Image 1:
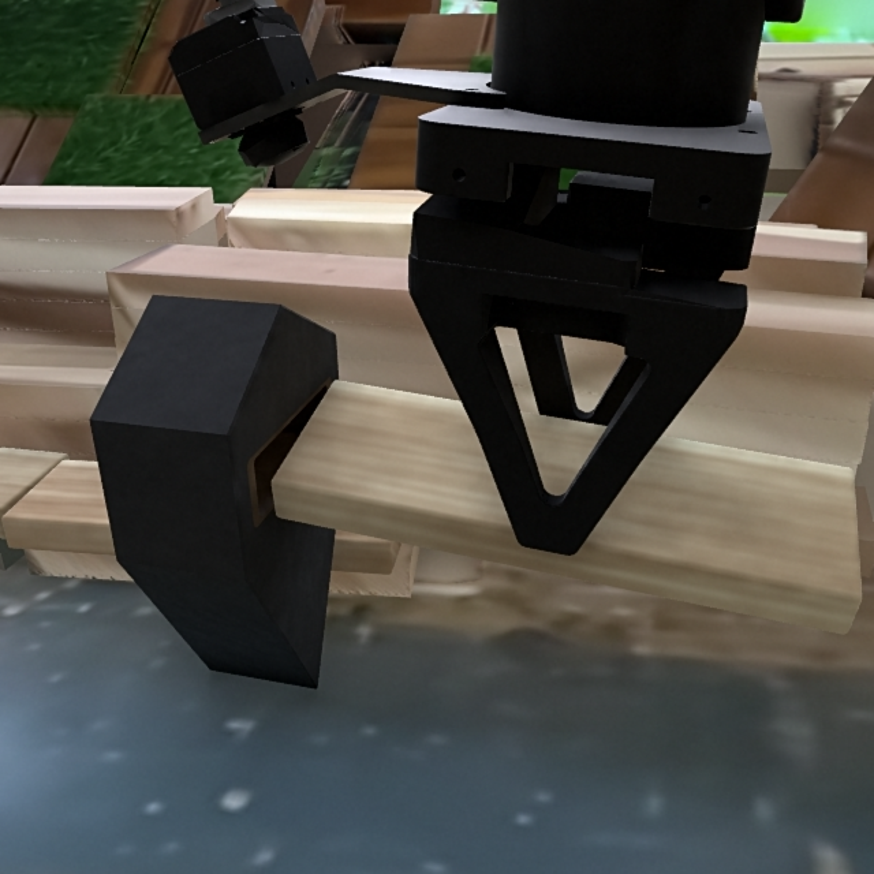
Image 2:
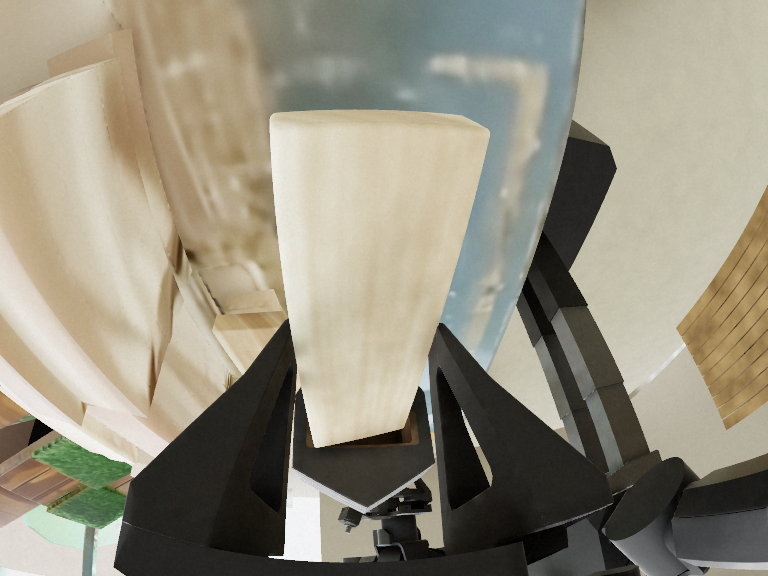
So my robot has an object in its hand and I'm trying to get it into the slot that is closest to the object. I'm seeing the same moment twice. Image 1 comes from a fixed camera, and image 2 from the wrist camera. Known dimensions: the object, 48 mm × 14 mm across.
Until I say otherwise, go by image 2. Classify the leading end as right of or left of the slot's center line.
left

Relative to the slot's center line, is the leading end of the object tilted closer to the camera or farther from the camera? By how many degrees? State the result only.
4° closer

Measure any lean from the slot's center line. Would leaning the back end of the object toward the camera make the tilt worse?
No

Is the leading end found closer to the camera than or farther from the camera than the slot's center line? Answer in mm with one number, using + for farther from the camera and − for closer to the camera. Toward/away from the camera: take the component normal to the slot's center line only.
0

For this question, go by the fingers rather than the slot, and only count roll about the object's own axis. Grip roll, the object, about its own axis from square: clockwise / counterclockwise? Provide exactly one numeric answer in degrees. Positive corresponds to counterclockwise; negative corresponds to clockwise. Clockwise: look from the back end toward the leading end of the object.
15

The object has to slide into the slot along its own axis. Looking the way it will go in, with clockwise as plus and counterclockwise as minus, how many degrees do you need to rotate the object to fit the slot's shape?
+13°

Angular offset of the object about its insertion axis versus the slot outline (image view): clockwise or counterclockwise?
counterclockwise
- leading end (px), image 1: [305, 444]
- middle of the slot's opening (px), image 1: [295, 446]
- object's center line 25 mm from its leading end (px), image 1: [388, 460]
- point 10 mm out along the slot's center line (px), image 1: [328, 450]
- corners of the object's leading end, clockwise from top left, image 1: [333, 377], [337, 414], [274, 519], [268, 480]
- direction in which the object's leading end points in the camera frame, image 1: [-0.96, -0.17, 0.22]
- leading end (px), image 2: [357, 427]
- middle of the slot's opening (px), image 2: [362, 429]
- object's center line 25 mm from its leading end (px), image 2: [358, 406]
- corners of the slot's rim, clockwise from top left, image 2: [313, 414], [408, 412], [412, 442], [313, 445]
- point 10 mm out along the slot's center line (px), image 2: [363, 423]
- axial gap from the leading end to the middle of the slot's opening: 2 mm
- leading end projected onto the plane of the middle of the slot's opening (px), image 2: [357, 428]
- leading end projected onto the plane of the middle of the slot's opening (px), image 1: [299, 444]
